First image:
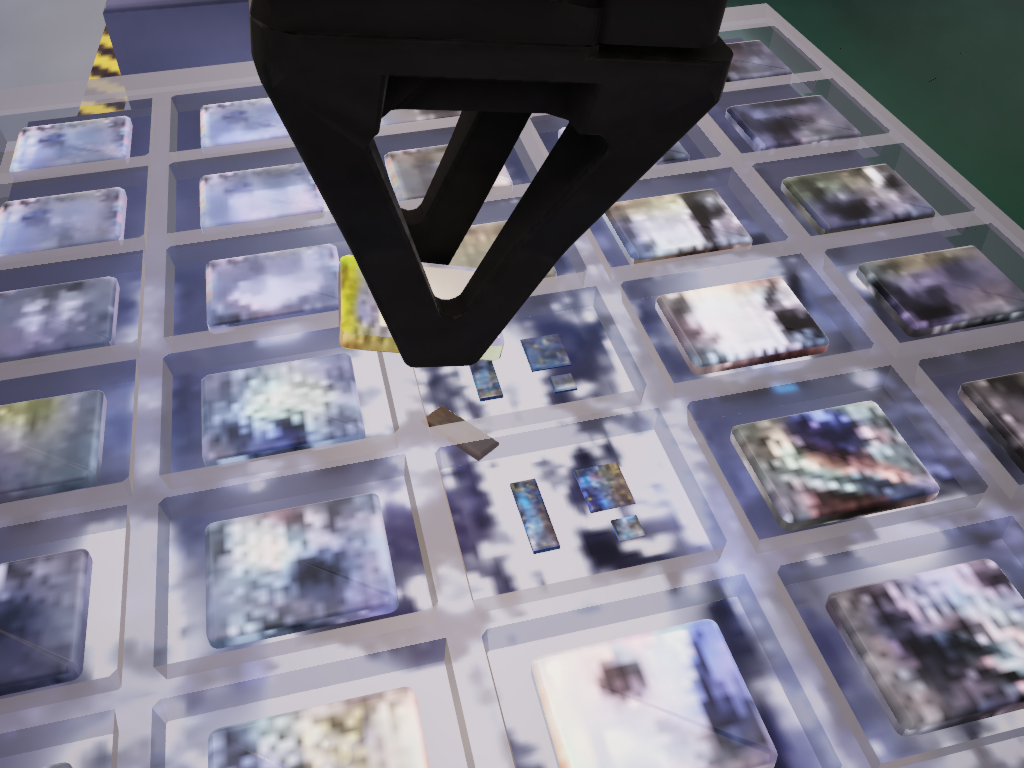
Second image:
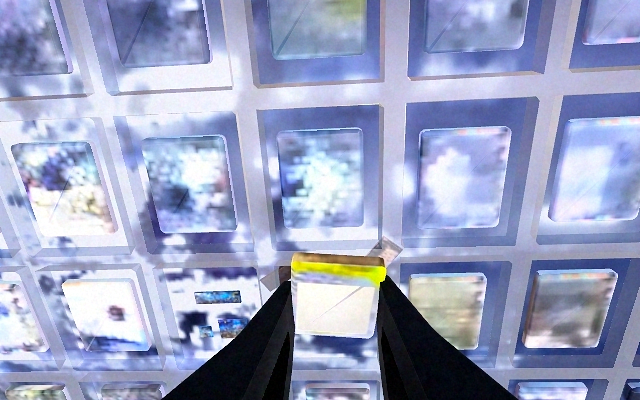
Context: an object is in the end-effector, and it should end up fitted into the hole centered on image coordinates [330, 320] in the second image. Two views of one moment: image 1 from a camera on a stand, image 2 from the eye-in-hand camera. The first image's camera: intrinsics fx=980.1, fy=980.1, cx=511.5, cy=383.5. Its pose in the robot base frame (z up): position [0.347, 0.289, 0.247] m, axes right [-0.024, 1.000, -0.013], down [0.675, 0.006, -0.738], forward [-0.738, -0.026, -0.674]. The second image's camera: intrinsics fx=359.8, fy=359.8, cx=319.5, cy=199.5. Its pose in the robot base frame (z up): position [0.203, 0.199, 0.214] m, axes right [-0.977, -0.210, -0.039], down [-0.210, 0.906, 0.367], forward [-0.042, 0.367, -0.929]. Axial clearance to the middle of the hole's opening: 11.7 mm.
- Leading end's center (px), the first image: [417, 316]
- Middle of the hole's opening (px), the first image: [518, 351]
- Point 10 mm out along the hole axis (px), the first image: [518, 314]
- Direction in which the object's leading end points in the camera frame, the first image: [-0.22, 0.75, 0.63]
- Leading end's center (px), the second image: [335, 291]
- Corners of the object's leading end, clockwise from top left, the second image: [292, 249], [385, 255], [371, 326], [292, 321]
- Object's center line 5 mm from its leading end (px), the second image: [335, 304]
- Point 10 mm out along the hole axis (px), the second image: [329, 340]
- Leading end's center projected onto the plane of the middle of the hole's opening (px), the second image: [335, 270]
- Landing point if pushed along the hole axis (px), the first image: [421, 359]
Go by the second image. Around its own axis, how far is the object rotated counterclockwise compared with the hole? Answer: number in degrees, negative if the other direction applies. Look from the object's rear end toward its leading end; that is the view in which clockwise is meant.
-6
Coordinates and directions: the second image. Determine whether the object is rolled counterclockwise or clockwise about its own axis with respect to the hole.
Clockwise
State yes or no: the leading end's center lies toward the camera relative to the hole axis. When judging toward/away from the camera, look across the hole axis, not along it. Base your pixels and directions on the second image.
Yes
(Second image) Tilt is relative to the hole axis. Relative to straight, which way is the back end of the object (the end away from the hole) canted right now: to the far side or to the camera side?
Far side
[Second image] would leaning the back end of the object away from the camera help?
no
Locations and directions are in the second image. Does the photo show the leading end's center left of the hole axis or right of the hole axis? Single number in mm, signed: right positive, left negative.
1.6
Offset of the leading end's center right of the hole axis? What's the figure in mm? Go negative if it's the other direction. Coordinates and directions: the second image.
1.6
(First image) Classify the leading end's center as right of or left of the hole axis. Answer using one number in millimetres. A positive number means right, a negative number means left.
-21.1
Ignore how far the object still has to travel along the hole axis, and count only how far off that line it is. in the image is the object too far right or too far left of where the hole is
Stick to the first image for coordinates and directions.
too far left
